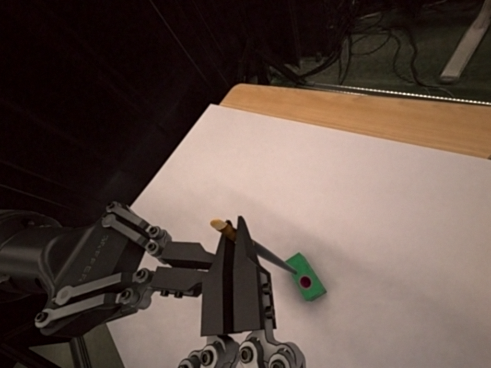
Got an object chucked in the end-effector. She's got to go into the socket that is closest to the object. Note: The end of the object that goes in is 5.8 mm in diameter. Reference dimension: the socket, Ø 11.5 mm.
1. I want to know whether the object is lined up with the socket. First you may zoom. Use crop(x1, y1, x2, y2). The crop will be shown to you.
crop(240, 230, 340, 330)
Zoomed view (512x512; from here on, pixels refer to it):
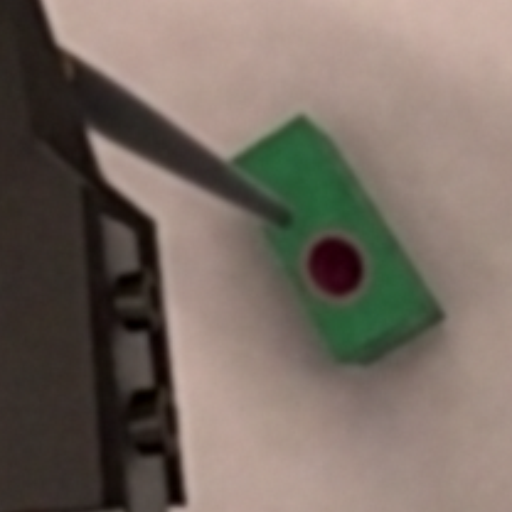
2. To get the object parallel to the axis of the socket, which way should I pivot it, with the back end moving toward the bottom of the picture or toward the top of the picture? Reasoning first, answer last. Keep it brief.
Leading end at x=282, y=218
50 mm back along its center line: x=199, y=165
If it were straight, that would be at x=210, y=179
The difference has a component of 14.6 px toward the top of the picture
At about 6.16 px/mm, that's 14.6 / 6.16 = 2.4 mm
Its back end leans asin(2.4 / 50) = 3° that way, so its leading end points toward the bottom of the picture
Answer: Down
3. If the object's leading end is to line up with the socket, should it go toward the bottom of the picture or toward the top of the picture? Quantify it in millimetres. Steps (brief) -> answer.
Leading end at x=282, y=218, socket at x=335, y=266
Gap along the axis ≈ 23.7 mm
Pushed straight in, it lands at x=308, y=231
Its miss has a component of 35.6 px toward the top of the picture
Scale that way ≈ 4.96 px/mm
Offset = 35.6 / 4.96 = 7.2 mm
Answer: Down, 7.2 mm
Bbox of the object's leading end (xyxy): [270, 204, 295, 232]
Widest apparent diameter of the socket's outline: 59 px
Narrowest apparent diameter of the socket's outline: 52 px
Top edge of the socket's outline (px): x=331, y=237
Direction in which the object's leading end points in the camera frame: [0.46, 0.49, 0.74]
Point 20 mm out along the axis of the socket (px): x=314, y=256
